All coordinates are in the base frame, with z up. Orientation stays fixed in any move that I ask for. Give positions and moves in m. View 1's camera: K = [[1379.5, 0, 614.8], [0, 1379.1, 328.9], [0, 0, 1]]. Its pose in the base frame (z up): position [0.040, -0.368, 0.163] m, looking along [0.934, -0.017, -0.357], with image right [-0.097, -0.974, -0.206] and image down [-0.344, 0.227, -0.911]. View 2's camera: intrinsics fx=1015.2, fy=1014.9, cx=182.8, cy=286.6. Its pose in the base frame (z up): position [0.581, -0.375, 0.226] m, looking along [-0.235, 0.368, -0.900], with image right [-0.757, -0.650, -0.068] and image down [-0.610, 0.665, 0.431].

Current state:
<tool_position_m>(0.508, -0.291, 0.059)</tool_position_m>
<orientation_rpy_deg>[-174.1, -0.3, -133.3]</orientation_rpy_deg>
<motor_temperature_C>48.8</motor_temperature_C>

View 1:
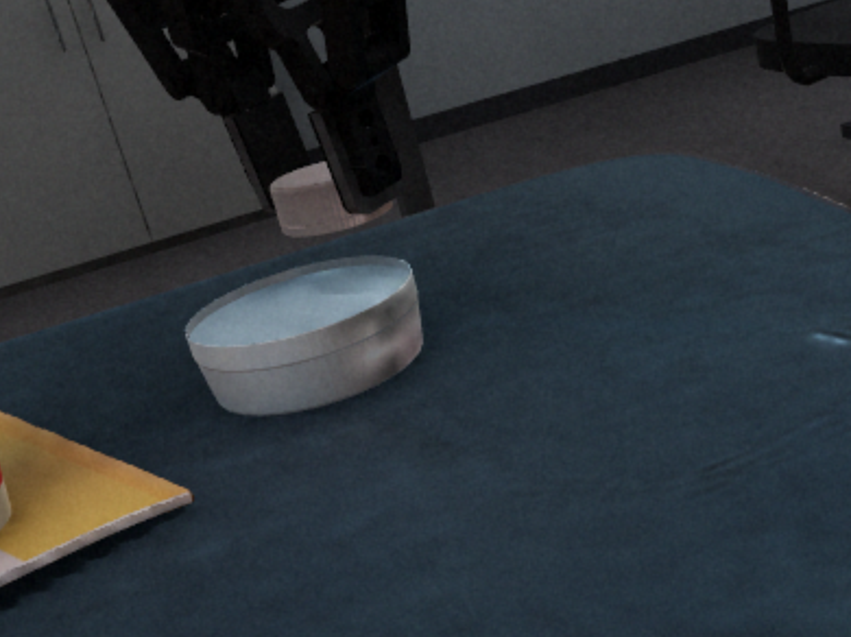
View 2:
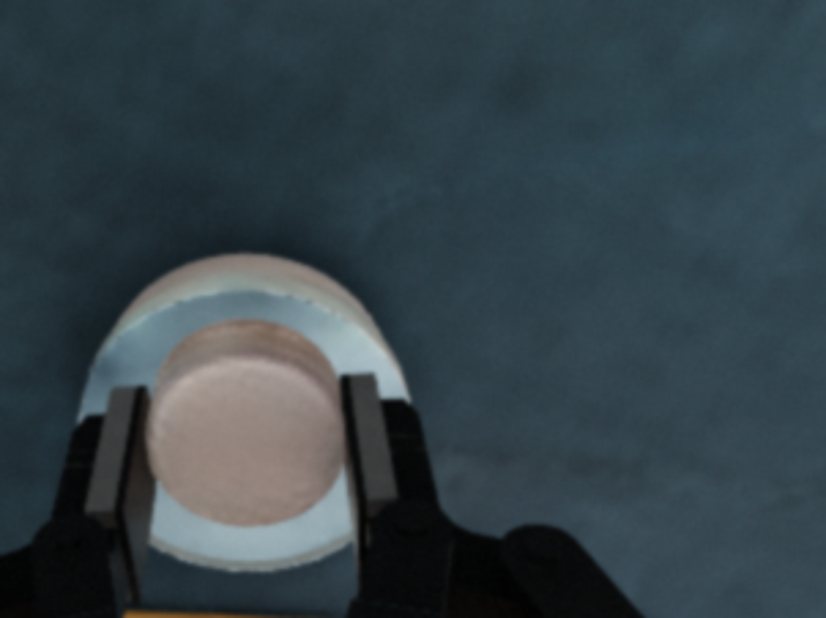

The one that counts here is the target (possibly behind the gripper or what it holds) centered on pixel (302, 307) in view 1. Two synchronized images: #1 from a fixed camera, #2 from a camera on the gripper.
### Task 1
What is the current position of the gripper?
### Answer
(0.508, -0.291, 0.059)
